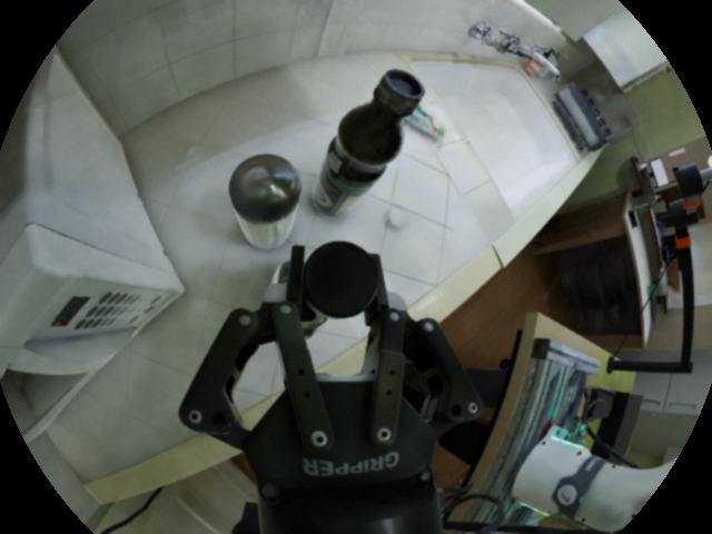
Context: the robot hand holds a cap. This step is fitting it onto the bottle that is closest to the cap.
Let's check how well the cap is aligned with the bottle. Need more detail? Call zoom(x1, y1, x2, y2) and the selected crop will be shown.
zoom(250, 240, 390, 380)
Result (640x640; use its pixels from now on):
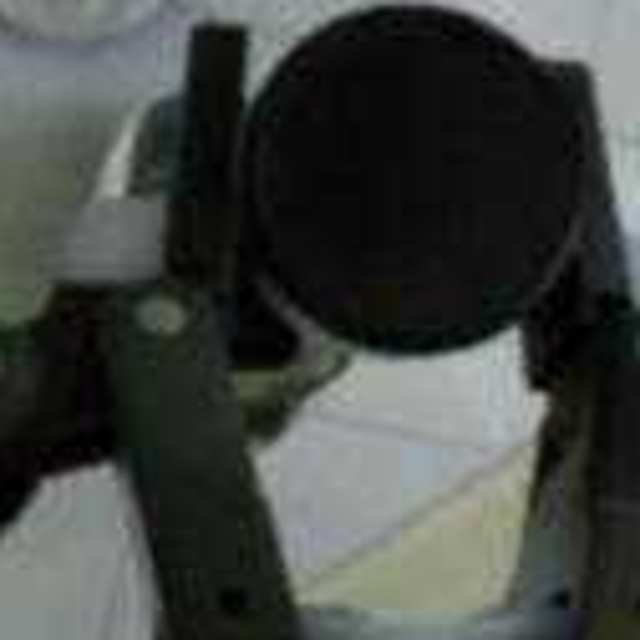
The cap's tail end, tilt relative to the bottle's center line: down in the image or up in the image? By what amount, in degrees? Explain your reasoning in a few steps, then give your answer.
Leading end at (393, 192)
10 mm back along its center line: (409, 181)
If it were straight, that would be at (412, 185)
The difference has a component of 3.5 px up in the image
At about 8.8 px/mm, that's 3.5 / 8.8 = 0.4 mm
Its tail end leans asin(0.4 / 10) = 2° that way, so its leading end points down in the image
=> up, 2 degrees
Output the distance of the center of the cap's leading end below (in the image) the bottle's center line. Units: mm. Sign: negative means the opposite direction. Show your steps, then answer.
Leading end at (393, 192), bottle at (259, 268)
Gap along the axis ≈ 29.5 mm
Pushed straight on, it lands at (348, 208)
Its miss has a component of 62.6 px up in the image
Scale that way ≈ 6.92 px/mm
Offset = 62.6 / 6.92 = 9.0 mm
=> -9.0
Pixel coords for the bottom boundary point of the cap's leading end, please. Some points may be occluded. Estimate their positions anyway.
(393, 360)
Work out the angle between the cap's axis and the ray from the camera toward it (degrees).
13 degrees
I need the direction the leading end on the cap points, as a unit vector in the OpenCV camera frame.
[-0.26, 0.18, 0.95]
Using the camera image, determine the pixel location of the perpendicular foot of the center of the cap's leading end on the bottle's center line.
(287, 265)
